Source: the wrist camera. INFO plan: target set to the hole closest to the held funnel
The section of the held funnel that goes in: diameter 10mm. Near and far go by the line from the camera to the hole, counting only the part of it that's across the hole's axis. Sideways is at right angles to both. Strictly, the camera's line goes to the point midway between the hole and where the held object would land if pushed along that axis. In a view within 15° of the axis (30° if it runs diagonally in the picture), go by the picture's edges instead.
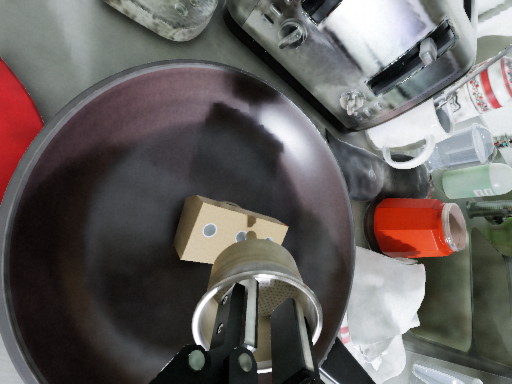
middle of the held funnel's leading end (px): (251, 235)
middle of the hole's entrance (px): (241, 237)
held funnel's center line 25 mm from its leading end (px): (252, 250)
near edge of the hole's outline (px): (237, 234)
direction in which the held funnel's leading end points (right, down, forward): [-0.06, -0.31, 0.95]
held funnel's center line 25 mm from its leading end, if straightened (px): (265, 247)

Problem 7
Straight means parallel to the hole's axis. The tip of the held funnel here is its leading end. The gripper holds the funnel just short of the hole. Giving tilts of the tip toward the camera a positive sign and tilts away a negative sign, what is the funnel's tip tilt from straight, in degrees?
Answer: -17°

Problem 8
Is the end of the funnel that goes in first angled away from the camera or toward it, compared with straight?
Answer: away

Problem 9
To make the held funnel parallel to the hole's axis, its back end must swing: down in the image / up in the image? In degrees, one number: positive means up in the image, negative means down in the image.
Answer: 21

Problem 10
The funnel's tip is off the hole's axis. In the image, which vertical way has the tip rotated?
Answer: Up
